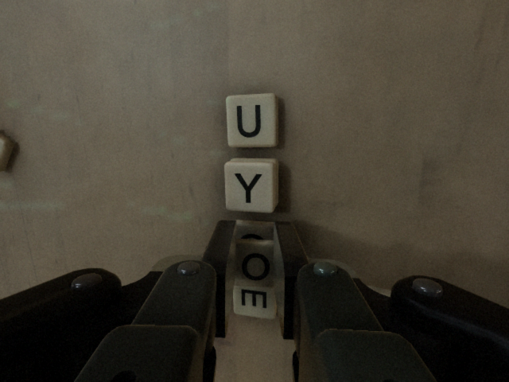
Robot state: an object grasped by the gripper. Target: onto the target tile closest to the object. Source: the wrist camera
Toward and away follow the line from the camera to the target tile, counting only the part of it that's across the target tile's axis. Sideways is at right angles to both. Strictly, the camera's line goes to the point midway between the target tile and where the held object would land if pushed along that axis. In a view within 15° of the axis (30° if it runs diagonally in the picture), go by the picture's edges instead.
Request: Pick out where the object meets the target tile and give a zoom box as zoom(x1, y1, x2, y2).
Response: zoom(200, 200, 330, 330)
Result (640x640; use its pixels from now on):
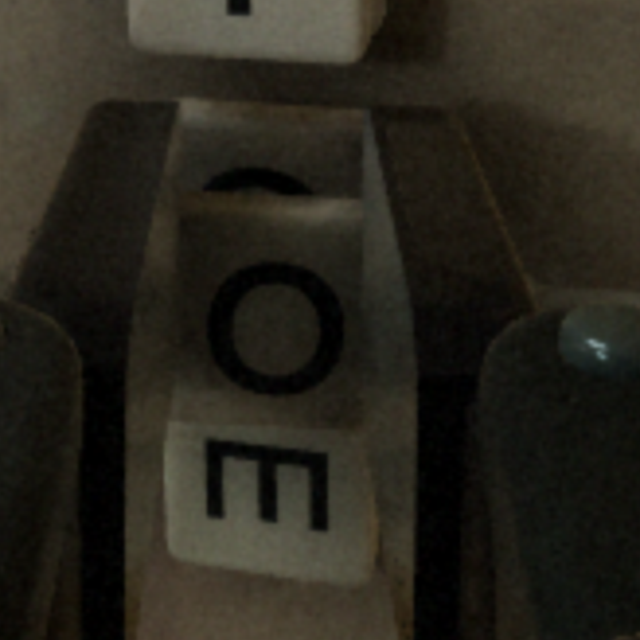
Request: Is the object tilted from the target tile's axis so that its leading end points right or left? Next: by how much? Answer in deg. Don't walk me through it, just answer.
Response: 9° left
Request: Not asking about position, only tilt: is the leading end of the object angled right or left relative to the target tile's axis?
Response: Left
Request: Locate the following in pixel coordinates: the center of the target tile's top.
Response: (261, 227)
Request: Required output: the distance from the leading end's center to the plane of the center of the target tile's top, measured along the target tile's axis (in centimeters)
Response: 0.3
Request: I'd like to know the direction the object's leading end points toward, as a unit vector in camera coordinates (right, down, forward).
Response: [0.05, -0.24, 0.97]
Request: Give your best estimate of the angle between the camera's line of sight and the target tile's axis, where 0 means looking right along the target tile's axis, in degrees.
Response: 29
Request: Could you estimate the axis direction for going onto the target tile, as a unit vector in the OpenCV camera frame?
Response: [0.22, -0.23, 0.95]
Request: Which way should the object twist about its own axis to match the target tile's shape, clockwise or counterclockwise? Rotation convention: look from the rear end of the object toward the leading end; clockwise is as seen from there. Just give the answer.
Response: Counterclockwise
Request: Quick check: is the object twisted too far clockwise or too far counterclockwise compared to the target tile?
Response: clockwise
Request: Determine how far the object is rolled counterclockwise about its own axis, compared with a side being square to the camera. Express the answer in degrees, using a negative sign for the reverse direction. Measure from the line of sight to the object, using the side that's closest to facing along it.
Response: 3
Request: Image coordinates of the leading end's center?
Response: (274, 299)
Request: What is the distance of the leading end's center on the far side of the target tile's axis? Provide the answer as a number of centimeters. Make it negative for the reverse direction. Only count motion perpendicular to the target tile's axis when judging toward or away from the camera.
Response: 0.4
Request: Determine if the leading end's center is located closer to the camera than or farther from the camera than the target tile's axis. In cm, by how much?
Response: 0.4 cm farther
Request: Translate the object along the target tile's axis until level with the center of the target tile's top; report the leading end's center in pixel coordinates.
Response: (282, 283)
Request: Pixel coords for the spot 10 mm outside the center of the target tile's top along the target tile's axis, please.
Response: (231, 283)
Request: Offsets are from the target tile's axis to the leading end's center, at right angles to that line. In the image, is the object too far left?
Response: No
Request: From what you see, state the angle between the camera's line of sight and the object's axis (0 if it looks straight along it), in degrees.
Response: 29
